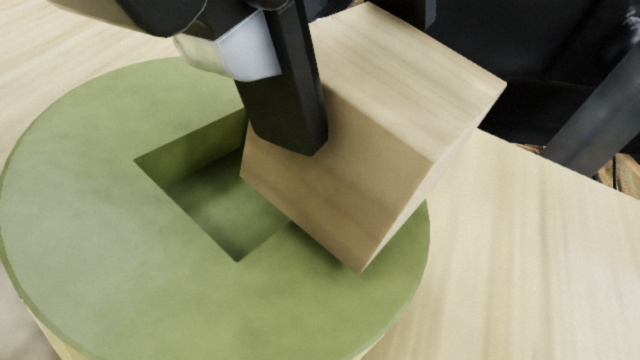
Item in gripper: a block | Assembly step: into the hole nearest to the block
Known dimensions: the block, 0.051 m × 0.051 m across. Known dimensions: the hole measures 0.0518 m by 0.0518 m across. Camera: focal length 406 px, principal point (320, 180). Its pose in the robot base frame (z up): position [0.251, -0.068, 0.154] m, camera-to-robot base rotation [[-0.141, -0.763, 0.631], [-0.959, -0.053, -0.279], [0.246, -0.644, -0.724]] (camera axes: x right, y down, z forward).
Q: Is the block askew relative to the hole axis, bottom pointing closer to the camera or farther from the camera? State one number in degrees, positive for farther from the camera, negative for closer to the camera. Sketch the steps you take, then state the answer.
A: If it were straight, the block would be seen about 44° from end-on
It's seen about 45° from end-on
Its rear end leans 45 - 44 = 1° farther from the camera, so its bottom points closer to the camera
So: -1

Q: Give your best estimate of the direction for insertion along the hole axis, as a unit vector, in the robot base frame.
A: [0.00, 0.00, -1.00]

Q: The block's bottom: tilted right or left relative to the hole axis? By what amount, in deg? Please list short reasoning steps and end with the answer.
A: Bottom at (340, 185)
50 mm back along its center line: (394, 66)
If it were straight, that would be at (393, 66)
The difference has a component of 1.1 px right
At about 3.69 px/mm, that's 1.1 / 3.69 = 0.3 mm
Its rear end leans asin(0.3 / 50) = 0° that way
So: 0°

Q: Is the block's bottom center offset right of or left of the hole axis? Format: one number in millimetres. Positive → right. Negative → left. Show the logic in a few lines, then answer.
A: Bottom at (340, 185), hole at (242, 171)
Gap along the axis ≈ 5.5 mm
Pushed straight in, it lands at (336, 194)
Its miss has a component of 96.5 px right
Scale that way ≈ 2.77 px/mm
Offset = 96.5 / 2.77 = 34.8 mm
So: 34.8

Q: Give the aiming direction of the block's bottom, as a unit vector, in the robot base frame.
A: [0.00, 0.01, -1.00]

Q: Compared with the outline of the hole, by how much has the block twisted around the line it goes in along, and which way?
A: Anticlockwise, 2°.

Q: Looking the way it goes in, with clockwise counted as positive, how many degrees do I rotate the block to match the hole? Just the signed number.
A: +2

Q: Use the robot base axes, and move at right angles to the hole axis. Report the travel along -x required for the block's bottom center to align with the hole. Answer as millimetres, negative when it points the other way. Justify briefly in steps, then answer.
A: Move right ≈ -34.8 mm, along [-0.31, -0.95, 0.00]
Move farther from the camera ≈ -2.5 mm, along [0.95, -0.31, 0.00]
x: -34.8 × -0.31 + -2.5 × 0.95 = 8.4 mm
So: -8.4

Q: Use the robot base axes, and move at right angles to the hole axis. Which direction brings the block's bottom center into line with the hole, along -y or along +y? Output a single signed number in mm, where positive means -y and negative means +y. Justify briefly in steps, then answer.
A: Move right ≈ -34.8 mm, along [-0.31, -0.95, 0.00]
Move farther from the camera ≈ -2.5 mm, along [0.95, -0.31, 0.00]
y: -34.8 × -0.95 + -2.5 × -0.31 = 33.8 mm
So: -33.8

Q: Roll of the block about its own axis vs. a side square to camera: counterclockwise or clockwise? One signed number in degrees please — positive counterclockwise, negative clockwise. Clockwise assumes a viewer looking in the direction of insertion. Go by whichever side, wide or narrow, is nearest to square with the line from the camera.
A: -18
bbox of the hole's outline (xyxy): [131, 106, 340, 263]
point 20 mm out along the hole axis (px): (249, 130)
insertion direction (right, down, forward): [-0.25, 0.64, 0.72]
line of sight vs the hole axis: 42°
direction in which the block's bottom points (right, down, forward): [-0.25, 0.65, 0.72]
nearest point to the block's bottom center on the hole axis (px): (244, 161)
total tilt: 1°
